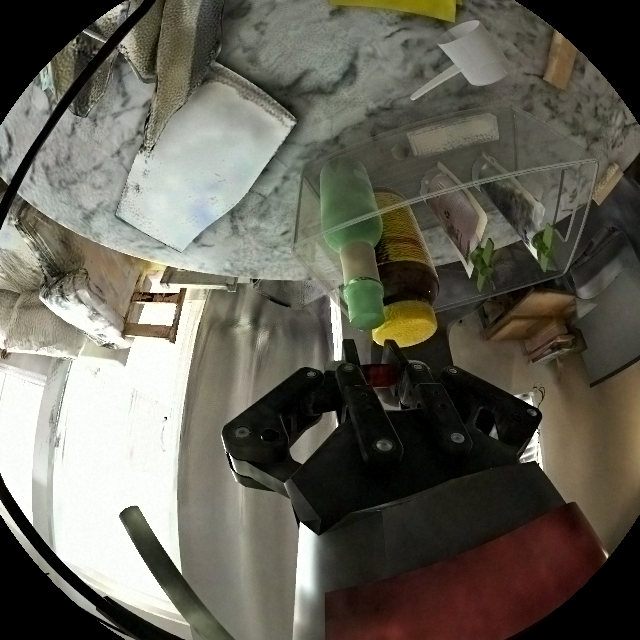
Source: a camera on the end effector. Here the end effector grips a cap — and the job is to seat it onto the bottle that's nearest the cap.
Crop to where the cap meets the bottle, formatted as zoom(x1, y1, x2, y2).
zoom(310, 310, 430, 430)
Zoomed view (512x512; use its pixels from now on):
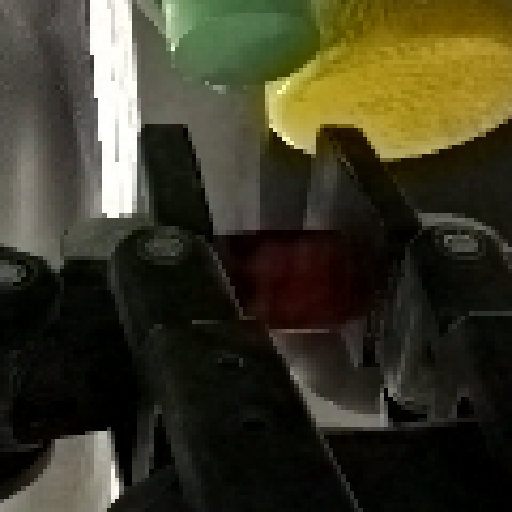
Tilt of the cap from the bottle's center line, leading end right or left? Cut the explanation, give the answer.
right
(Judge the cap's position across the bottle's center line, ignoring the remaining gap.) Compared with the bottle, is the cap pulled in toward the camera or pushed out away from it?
Pushed out
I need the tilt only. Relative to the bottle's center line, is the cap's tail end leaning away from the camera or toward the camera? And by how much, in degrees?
away, 14°
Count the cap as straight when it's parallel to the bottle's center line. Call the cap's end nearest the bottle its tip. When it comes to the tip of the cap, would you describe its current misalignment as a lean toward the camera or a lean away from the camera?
Toward
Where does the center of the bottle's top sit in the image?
(246, 51)
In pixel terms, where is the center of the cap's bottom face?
(264, 238)
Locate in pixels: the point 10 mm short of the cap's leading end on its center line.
(266, 309)
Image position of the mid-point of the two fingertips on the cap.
(242, 177)
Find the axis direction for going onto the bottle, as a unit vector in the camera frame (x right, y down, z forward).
[-0.02, -0.86, 0.51]
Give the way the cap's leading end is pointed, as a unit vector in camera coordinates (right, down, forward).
[0.00, -0.96, 0.27]
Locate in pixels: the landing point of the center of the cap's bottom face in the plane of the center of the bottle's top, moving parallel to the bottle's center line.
(247, 92)
